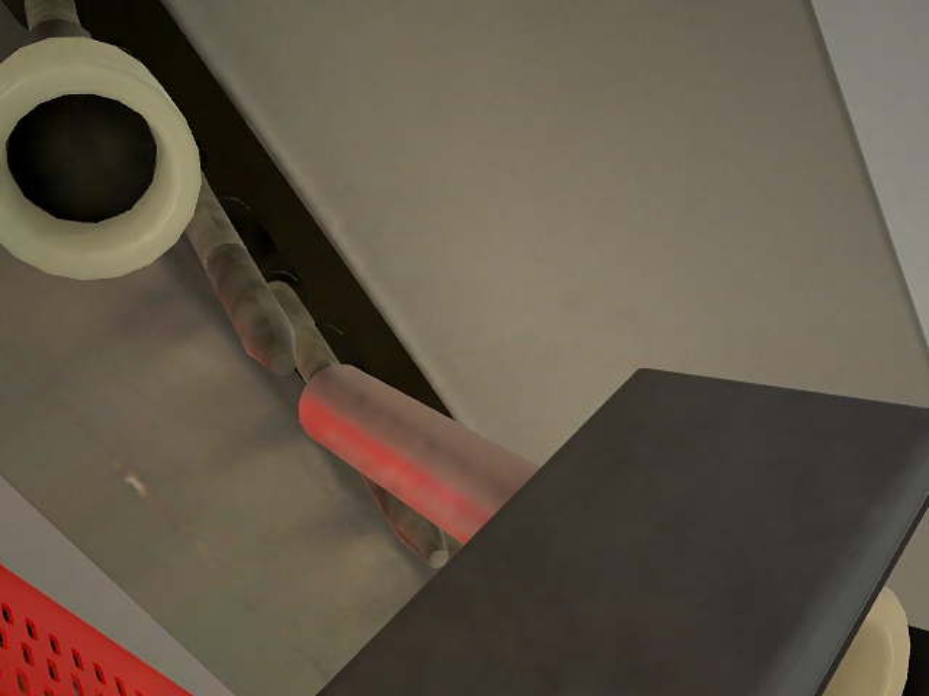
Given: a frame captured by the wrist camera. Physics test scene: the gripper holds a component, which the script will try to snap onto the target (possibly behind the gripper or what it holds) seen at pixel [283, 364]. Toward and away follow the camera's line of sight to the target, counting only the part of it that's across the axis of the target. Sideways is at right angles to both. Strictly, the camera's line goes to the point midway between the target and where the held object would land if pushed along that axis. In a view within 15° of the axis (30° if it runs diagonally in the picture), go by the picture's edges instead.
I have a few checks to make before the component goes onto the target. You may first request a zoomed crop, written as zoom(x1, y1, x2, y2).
zoom(200, 310, 470, 580)
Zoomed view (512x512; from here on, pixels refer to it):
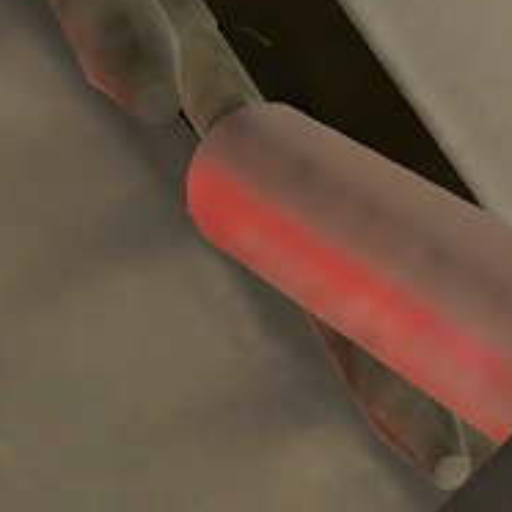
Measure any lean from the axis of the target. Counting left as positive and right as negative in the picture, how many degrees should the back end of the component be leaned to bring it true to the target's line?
14°
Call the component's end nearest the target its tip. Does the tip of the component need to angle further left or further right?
Further right
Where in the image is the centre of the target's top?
[157, 102]
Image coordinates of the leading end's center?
[257, 177]
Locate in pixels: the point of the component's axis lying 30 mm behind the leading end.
[469, 308]
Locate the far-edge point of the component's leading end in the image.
[291, 236]
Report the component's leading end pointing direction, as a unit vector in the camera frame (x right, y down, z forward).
[-0.56, -0.24, 0.80]
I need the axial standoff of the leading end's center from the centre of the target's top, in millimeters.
18 mm
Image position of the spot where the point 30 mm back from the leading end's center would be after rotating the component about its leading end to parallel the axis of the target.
[378, 374]
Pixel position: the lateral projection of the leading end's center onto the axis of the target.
[207, 193]
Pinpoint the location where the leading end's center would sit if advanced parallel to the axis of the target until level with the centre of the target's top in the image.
[203, 89]
